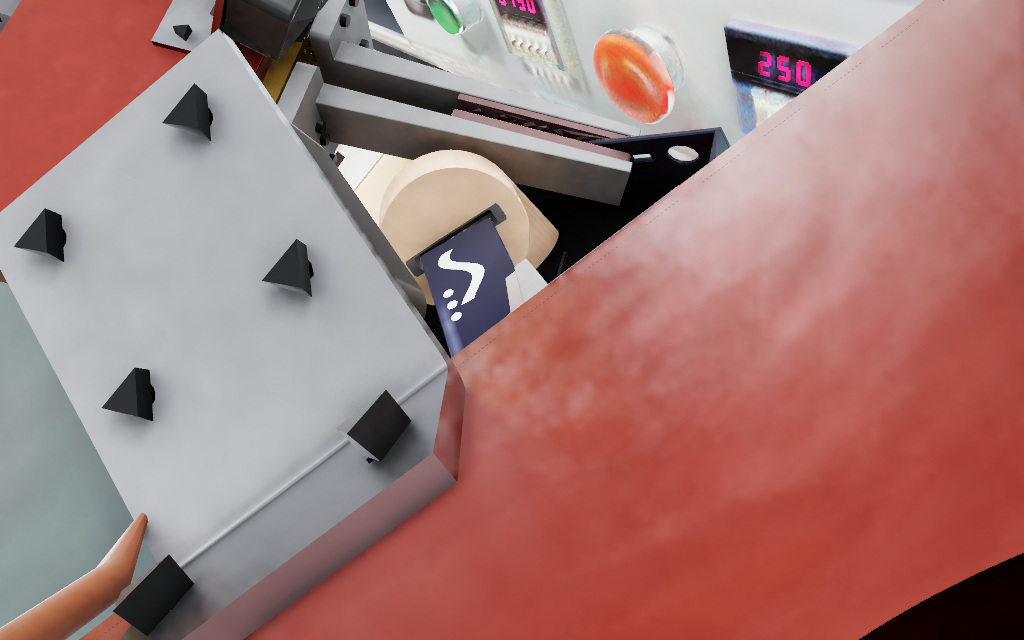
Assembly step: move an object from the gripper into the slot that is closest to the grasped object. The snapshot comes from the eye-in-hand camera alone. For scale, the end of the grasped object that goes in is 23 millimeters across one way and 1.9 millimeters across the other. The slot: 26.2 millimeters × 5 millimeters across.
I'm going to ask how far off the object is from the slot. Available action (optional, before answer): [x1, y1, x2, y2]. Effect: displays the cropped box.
[340, 170, 530, 360]
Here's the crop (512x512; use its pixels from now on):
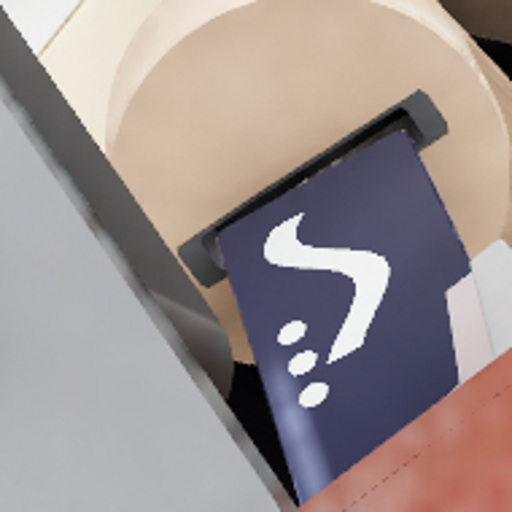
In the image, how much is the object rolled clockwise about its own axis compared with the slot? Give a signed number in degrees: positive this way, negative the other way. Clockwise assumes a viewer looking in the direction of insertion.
4
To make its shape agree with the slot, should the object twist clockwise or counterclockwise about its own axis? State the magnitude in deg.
counterclockwise, 4 deg
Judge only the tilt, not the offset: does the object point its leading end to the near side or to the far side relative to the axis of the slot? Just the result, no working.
near side
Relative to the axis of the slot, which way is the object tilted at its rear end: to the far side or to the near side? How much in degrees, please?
far side, 12 deg
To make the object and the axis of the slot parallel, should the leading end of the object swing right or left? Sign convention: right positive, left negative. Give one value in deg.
5
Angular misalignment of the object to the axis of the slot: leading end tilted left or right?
left
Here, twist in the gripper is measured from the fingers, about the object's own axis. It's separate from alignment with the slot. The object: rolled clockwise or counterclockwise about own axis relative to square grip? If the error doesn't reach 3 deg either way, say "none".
clockwise
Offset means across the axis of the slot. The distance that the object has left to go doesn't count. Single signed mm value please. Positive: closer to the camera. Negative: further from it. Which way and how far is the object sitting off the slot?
2
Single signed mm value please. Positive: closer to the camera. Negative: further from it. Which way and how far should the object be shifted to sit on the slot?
-2
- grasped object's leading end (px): (311, 184)
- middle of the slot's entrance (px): (311, 189)
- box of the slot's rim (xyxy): [196, 104, 427, 273]
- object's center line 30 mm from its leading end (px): (379, 351)
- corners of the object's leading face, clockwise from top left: (212, 233), (404, 123), (411, 136), (221, 245)
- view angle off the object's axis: 34 deg
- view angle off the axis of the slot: 21 deg
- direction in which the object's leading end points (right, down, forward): [-0.27, -0.60, 0.76]
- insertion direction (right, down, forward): [-0.15, -0.45, 0.88]
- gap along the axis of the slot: 4 mm
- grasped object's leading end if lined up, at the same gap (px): (314, 202)
